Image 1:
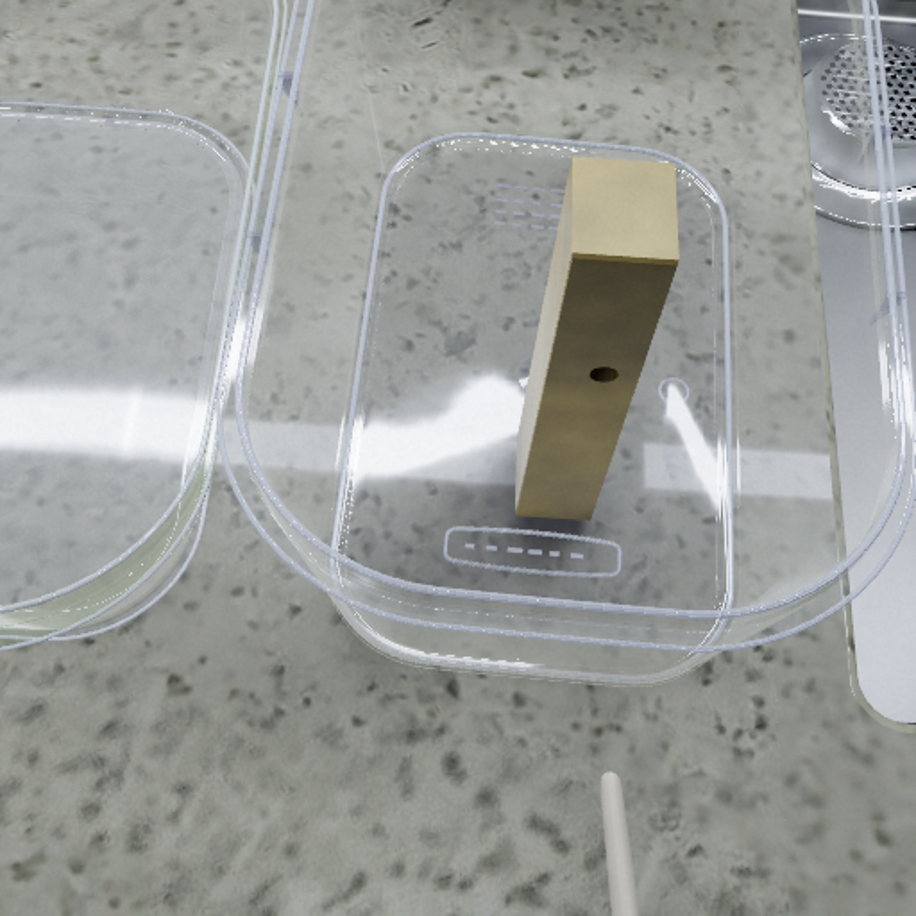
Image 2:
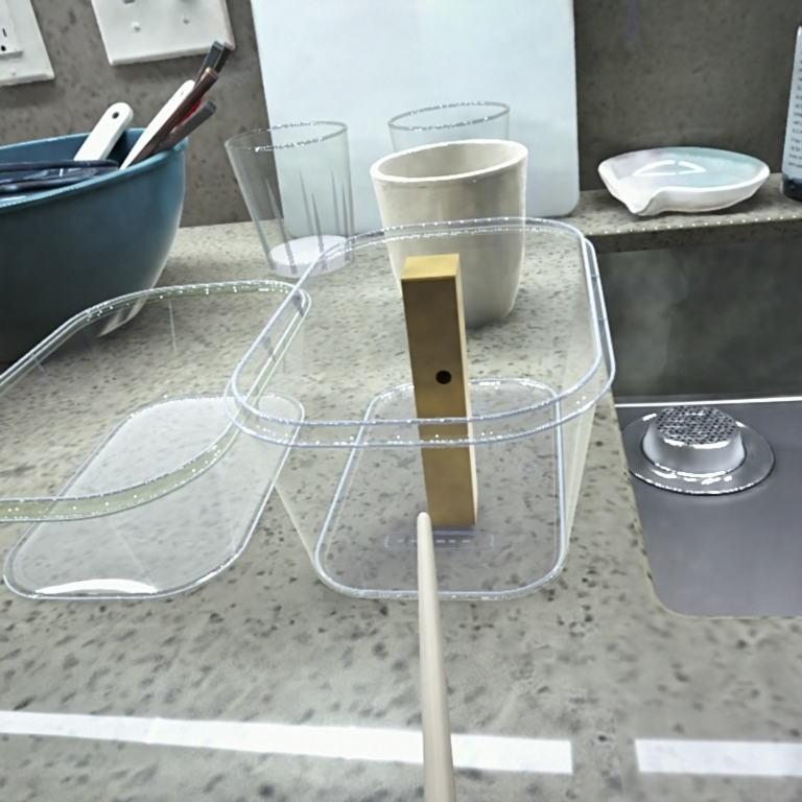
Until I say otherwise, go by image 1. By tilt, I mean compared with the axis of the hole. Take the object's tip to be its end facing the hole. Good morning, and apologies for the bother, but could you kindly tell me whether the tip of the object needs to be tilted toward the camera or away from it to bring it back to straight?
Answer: Away

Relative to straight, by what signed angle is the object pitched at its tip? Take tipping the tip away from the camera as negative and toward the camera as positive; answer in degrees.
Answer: +6°

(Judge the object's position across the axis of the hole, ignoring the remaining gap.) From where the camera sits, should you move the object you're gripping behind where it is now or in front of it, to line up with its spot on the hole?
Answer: Behind

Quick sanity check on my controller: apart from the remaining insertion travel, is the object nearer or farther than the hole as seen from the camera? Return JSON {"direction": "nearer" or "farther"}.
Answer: {"direction": "nearer"}

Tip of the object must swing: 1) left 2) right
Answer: 2

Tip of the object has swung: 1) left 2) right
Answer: 1

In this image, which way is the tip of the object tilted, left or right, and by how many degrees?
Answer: Left, 6 degrees
